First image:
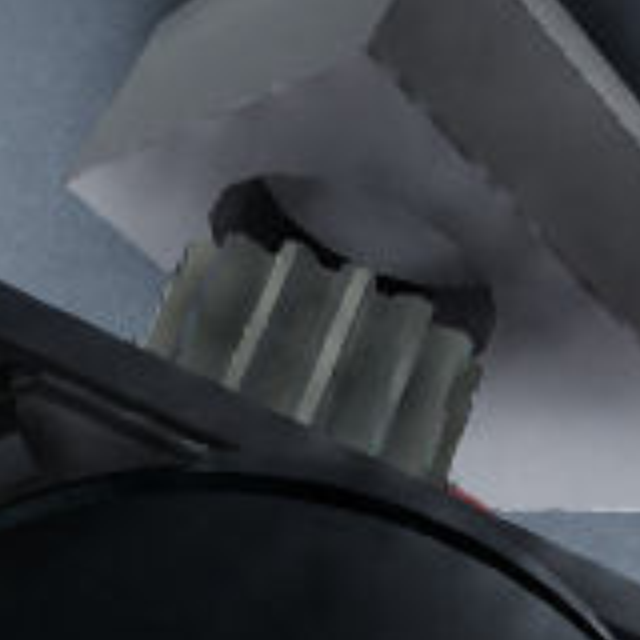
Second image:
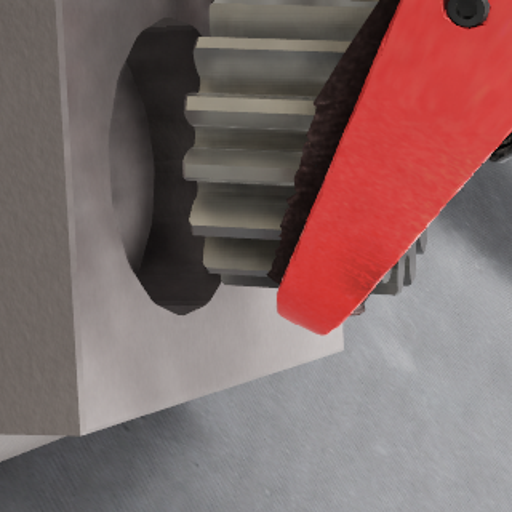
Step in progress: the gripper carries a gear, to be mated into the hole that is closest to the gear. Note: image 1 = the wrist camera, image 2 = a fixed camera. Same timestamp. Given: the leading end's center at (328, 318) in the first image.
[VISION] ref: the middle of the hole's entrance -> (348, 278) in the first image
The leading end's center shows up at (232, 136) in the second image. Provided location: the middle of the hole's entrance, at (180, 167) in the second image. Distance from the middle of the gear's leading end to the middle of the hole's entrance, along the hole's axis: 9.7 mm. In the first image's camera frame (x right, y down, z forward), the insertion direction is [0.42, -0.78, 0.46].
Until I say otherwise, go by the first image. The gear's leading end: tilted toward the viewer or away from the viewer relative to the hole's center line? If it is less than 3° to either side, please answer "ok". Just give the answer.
toward

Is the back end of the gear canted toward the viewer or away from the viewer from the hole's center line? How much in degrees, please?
7° away

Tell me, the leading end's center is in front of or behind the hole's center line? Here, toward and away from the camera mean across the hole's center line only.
in front

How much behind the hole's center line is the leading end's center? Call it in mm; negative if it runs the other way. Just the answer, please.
-5
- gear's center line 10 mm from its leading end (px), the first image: (300, 386)
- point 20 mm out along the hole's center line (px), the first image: (290, 397)
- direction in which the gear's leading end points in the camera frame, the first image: [0.38, -0.85, 0.35]
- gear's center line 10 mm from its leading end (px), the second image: (299, 139)
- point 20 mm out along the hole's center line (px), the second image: (307, 163)
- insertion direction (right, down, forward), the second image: [-0.95, 0.00, 0.33]
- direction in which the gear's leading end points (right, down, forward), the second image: [-0.98, -0.06, 0.21]
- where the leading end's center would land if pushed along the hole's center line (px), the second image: (170, 138)
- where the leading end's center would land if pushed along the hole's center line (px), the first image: (355, 261)

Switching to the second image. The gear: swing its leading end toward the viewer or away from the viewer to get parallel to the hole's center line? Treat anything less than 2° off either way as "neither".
away

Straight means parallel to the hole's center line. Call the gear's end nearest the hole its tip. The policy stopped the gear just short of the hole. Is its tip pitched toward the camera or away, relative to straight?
Its tip is pitched toward the camera.
